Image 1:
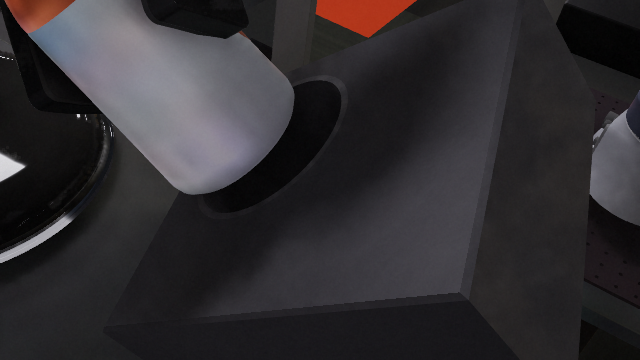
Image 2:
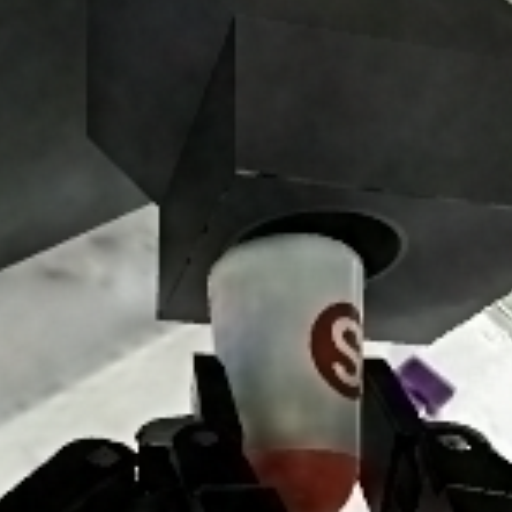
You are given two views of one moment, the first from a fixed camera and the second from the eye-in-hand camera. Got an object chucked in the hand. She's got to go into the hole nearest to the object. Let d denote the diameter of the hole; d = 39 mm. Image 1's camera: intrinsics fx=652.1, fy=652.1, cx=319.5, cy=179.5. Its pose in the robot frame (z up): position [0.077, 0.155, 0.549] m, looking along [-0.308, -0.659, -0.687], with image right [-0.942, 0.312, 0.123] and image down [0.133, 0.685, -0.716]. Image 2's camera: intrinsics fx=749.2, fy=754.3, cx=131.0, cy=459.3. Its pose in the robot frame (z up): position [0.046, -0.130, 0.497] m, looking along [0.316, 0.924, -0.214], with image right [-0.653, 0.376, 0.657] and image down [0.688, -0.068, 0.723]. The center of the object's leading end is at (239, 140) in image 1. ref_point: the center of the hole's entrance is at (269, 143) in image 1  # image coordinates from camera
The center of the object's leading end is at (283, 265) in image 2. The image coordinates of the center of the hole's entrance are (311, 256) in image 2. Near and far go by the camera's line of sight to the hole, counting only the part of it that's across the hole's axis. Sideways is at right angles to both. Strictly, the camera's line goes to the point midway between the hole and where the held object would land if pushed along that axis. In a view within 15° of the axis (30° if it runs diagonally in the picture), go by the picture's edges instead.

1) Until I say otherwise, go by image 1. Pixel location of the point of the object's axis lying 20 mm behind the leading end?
(178, 78)
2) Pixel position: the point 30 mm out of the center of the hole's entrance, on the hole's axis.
(175, 43)
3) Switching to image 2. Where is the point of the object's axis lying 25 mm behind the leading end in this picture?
(287, 369)
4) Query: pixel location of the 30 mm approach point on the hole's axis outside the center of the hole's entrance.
(314, 379)
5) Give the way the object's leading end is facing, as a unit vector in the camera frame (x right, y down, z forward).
[0.01, -0.98, 0.20]
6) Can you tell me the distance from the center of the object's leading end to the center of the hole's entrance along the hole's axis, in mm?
3
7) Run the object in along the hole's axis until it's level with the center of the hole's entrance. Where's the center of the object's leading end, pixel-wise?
(283, 252)
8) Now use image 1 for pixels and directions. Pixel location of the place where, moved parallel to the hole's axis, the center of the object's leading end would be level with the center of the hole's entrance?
(247, 149)
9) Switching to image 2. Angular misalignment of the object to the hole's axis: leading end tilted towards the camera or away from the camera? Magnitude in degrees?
1° towards
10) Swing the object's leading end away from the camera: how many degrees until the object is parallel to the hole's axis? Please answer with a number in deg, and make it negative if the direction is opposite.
1
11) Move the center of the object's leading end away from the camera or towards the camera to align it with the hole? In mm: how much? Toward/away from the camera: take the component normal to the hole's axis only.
3 mm away
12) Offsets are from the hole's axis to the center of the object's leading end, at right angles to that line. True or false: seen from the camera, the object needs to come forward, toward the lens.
False
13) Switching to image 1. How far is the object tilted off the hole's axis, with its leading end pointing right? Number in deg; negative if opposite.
0
